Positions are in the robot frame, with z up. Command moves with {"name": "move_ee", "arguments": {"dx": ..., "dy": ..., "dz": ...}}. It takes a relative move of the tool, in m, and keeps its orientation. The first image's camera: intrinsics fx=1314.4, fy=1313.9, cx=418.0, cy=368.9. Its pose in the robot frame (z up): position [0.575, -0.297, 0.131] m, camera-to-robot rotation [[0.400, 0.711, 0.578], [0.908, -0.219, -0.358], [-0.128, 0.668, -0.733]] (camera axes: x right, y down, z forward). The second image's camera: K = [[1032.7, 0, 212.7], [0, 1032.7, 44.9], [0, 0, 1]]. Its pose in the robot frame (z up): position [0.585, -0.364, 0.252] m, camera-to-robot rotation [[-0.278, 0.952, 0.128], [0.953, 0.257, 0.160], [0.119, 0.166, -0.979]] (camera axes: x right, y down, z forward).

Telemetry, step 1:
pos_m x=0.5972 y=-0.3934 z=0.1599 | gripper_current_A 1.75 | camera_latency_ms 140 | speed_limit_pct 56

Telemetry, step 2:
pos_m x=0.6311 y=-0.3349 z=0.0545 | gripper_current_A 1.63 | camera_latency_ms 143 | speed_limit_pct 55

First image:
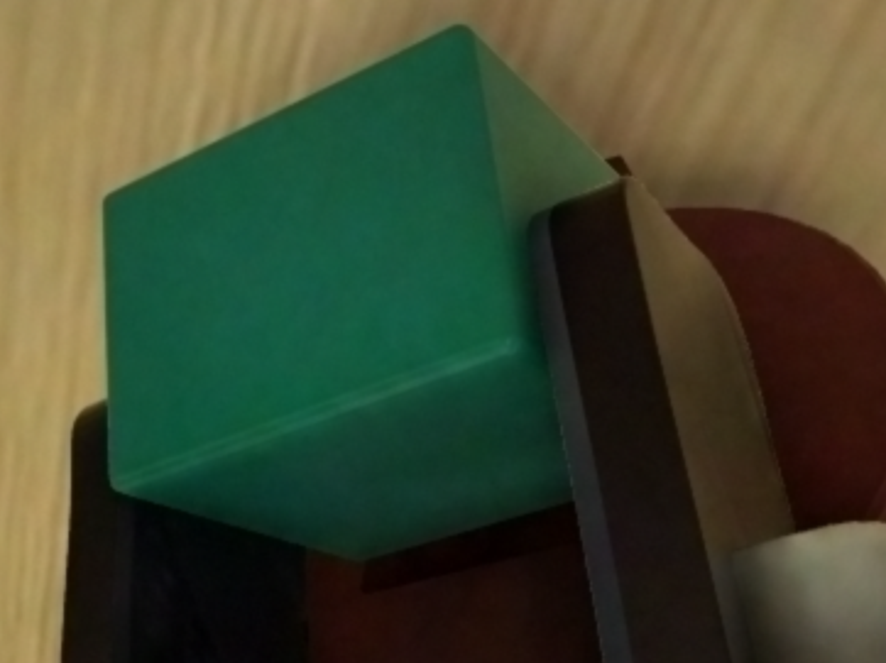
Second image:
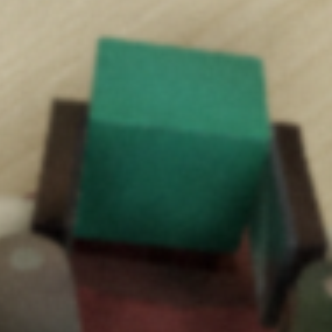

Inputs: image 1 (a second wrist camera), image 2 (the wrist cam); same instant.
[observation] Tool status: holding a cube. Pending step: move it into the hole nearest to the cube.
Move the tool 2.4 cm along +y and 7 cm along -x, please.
{"name": "move_ee", "arguments": {"dx": -0.0700, "dy": 0.0240, "dz": 0.0000}}
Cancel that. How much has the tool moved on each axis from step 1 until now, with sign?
x=0.0339 y=0.0585 z=-0.1054
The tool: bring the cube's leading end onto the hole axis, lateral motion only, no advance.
{"name": "move_ee", "arguments": {"dx": 0.0000, "dy": 0.0002, "dz": -0.0007}}
